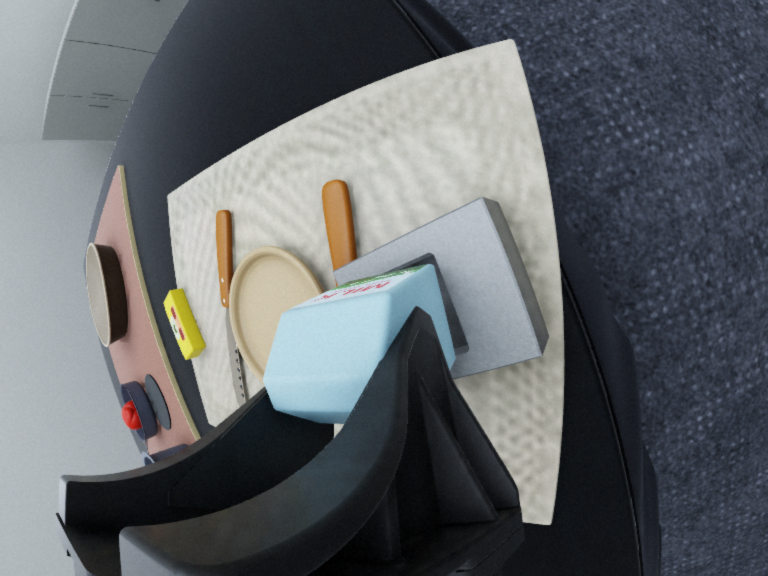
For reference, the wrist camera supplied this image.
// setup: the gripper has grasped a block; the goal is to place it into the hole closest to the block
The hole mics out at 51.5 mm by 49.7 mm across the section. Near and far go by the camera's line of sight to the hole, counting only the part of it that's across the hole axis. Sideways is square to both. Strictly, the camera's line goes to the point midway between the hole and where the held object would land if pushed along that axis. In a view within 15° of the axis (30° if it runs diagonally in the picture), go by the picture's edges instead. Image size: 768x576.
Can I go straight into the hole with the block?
No. Swing the block's tail end 7.9° up in the image and 6.2° away from the camera, pivoting on its leading end. Roll it 10.5° counterclockwise, as seen from its tail end. Then push it straight in.
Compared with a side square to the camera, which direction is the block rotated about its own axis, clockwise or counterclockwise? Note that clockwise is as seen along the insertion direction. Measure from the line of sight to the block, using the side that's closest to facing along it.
clockwise
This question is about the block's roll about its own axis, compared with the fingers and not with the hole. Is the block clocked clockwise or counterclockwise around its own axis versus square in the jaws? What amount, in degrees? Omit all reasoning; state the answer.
clockwise, 9.8°
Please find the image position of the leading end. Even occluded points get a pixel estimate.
[401, 319]
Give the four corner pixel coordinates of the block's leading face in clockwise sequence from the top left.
[348, 281], [434, 262], [457, 359], [373, 367]
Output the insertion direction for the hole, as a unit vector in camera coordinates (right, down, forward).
[0.53, -0.15, 0.84]
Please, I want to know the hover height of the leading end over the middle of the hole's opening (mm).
8.3 mm
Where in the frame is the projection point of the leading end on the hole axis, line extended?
[401, 320]
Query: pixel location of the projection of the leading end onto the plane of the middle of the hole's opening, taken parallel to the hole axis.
[409, 316]
